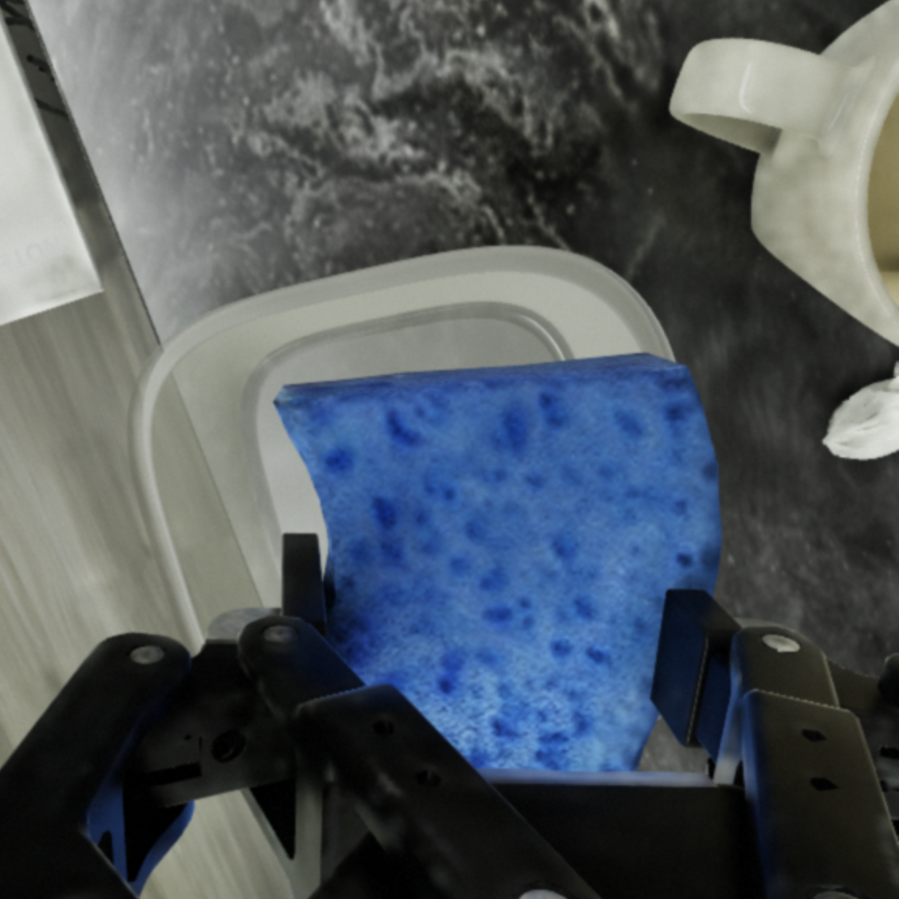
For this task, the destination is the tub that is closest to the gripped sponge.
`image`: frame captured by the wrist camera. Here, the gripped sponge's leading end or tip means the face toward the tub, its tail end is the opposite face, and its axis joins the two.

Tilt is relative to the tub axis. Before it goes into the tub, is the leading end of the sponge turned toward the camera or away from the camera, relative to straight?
away

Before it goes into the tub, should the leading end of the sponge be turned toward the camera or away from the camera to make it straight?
toward

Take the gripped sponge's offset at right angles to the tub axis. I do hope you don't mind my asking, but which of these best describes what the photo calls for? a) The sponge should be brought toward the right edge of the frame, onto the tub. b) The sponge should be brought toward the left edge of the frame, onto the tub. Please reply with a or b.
b

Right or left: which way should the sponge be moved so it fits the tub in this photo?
left

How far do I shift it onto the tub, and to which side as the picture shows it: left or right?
17.9 mm to the left

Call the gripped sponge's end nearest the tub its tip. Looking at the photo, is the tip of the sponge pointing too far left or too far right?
It's pointing too far left.

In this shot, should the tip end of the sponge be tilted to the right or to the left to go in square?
It should be tilted to the right.

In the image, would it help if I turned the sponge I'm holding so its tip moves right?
Yes

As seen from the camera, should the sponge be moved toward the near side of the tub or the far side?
far

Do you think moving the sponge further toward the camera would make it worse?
Yes
